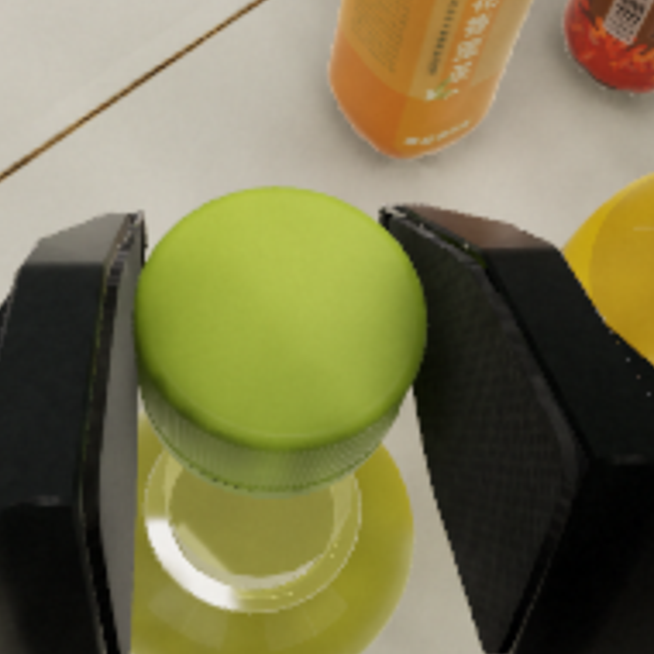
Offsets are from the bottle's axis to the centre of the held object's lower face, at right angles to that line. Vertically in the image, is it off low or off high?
High

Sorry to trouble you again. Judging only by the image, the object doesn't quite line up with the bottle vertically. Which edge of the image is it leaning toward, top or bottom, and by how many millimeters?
Top, 9.2 mm

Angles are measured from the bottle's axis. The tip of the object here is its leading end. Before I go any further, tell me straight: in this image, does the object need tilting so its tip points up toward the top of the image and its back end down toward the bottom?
Yes
